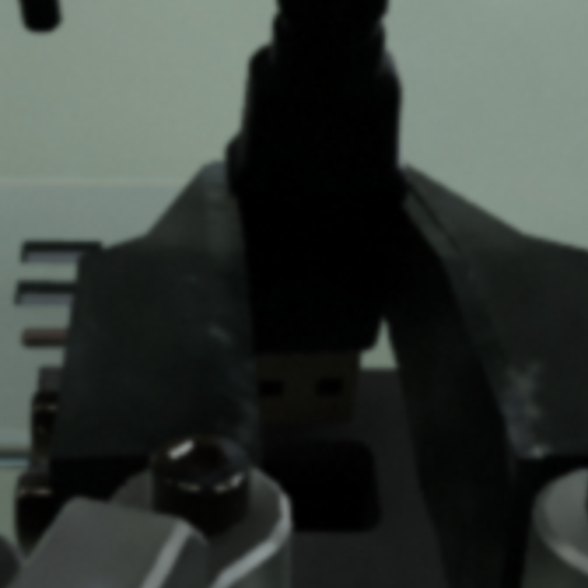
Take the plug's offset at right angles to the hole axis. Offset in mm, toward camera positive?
-10.0 mm
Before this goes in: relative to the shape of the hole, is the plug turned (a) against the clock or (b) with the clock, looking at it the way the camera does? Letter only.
a
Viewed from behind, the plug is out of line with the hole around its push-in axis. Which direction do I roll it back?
Clockwise
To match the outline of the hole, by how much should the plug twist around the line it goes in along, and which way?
Clockwise, 3°.
